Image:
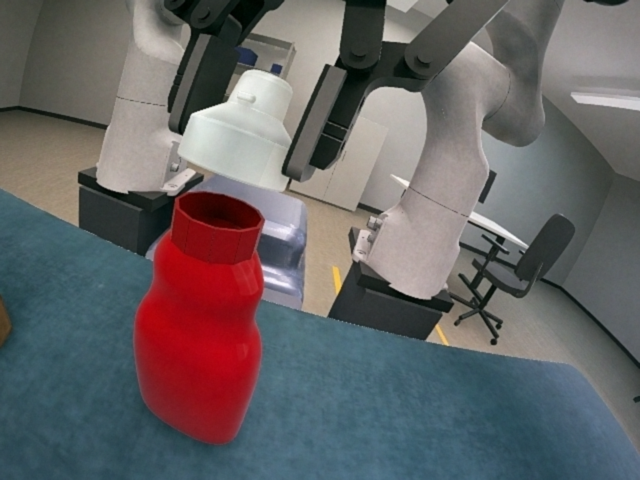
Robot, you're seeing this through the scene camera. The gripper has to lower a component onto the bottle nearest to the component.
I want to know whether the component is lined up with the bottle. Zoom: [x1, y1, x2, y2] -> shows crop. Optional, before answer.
[60, 10, 320, 270]
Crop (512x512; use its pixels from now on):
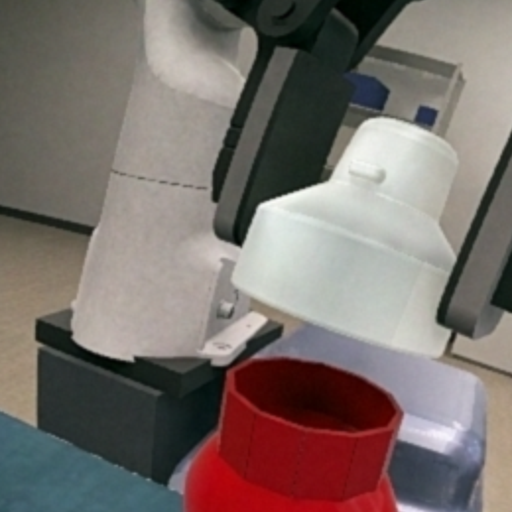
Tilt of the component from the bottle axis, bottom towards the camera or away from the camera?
towards
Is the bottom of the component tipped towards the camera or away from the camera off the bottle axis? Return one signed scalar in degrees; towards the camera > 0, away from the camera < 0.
+8
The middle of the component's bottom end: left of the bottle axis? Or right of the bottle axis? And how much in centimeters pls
right, 0.03 cm
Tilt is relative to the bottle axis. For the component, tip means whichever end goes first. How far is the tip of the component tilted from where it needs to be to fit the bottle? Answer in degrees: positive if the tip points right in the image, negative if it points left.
-5°
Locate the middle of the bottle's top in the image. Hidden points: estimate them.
x=315, y=391
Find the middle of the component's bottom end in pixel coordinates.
x=336, y=316
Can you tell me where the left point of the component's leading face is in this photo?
x=232, y=280
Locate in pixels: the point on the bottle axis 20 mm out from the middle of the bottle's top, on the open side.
x=341, y=291
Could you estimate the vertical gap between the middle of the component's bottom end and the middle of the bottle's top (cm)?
1.53 cm
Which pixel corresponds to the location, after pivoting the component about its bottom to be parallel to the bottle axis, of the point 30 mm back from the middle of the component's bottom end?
x=386, y=157
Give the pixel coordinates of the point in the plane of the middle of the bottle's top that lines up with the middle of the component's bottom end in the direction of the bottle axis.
x=317, y=392
